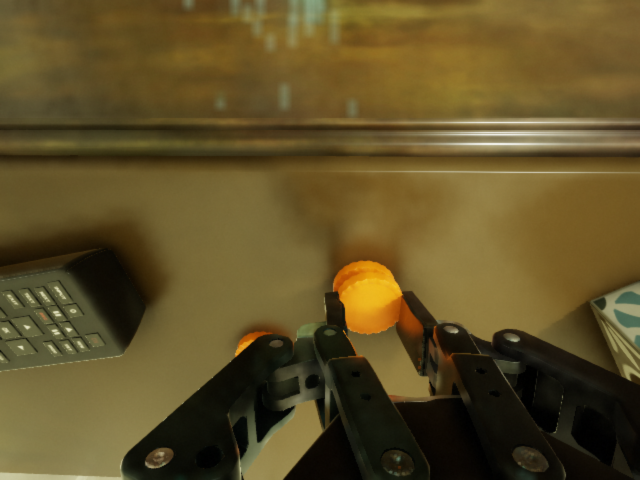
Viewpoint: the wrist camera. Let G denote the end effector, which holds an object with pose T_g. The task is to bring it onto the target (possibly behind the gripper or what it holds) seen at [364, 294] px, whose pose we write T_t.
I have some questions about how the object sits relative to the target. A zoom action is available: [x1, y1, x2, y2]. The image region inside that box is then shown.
[310, 240, 430, 360]
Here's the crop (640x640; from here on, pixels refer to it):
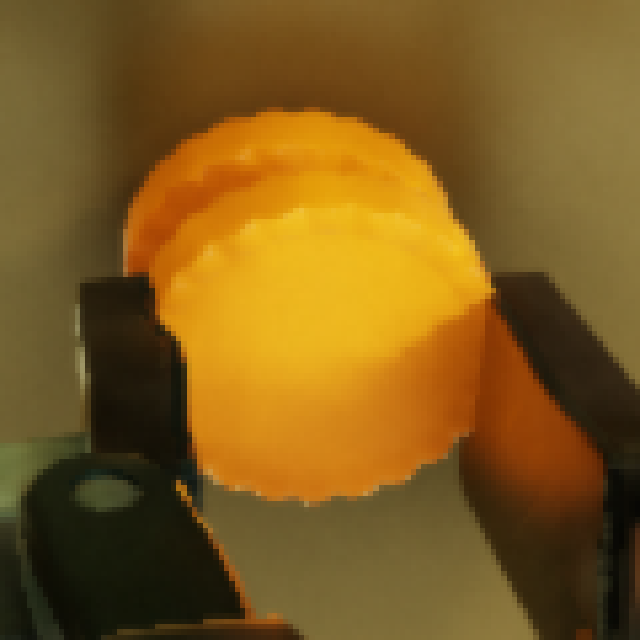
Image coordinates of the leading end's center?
(310, 317)
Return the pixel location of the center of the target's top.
(292, 289)
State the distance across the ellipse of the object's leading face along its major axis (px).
355 px
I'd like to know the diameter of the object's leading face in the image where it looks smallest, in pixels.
284 px
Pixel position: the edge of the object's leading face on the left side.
(135, 342)
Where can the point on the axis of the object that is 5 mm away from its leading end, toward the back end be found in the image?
(319, 351)
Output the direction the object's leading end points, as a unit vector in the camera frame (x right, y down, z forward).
[-0.03, -0.45, 0.89]
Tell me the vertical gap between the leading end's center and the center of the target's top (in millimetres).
7 mm
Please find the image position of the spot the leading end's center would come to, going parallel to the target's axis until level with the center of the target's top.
(304, 269)
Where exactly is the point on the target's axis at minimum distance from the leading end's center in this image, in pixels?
(297, 337)
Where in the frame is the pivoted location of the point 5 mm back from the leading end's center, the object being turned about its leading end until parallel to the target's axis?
(315, 353)
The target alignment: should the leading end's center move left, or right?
left
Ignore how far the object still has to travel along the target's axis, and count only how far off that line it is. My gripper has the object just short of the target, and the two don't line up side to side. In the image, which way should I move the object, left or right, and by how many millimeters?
Left, 1 mm
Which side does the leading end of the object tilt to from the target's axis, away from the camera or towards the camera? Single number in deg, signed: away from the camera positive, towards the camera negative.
2
